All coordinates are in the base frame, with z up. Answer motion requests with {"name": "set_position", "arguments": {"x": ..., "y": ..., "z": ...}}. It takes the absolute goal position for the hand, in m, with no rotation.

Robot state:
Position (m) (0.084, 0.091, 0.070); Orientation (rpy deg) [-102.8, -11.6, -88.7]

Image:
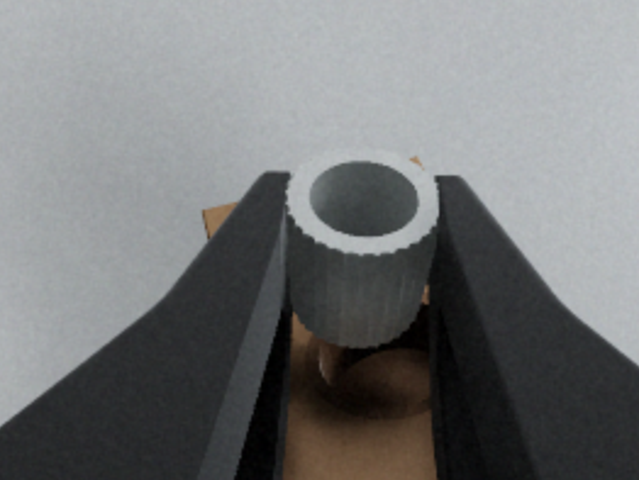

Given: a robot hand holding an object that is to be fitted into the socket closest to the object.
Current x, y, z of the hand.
(0.084, 0.091, 0.070)

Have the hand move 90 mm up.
{"name": "set_position", "arguments": {"x": 0.084, "y": 0.091, "z": 0.160}}
